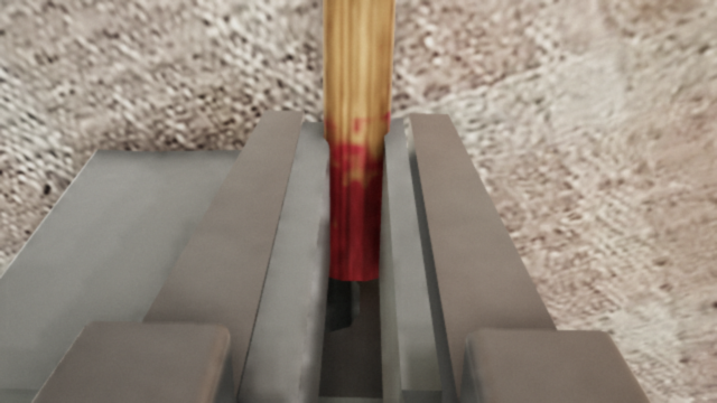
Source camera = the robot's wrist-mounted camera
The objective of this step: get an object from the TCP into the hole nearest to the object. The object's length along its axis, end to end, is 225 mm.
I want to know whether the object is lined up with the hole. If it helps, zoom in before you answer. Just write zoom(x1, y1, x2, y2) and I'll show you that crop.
zoom(140, 3, 540, 403)
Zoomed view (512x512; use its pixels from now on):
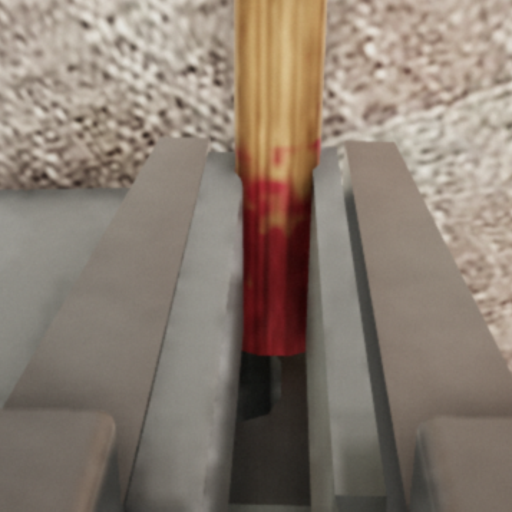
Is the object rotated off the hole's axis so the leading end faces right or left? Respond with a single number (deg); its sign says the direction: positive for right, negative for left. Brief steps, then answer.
Leading end at (273, 340)
20 mm back along its center line: (278, 129)
If it were straight, that would be at (274, 127)
The difference has a component of 3.1 px right
At about 13.32 px/mm, that's 3.1 / 13.32 = 0.2 mm
Its tail end leans asin(0.2 / 20) = 1° that way, so its leading end points left
Final answer: -1
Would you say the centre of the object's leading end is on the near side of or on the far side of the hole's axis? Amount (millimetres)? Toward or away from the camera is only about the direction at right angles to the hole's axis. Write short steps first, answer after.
Leading end at (273, 340), hole at (216, 378)
Gap along the axis ≈ 2.8 mm
Pushed straight in, it lands at (273, 365)
Its miss has a component of 11.3 px to the far side
Scale that way ≈ 7.23 px/mm
Offset = 11.3 / 7.23 = 1.6 mm
Final answer: 1.6 mm to the far side
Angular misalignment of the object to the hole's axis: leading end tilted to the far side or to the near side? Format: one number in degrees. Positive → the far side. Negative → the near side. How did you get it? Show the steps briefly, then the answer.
If it were straight, the object would be seen about 53° from end-on
It's seen about 52° from end-on
Its tail end leans 53 - 52 = 1° to the near side, so its leading end points to the far side
Final answer: 1
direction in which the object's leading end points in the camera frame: [-0.02, 0.84, 0.54]
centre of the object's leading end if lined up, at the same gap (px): (215, 352)
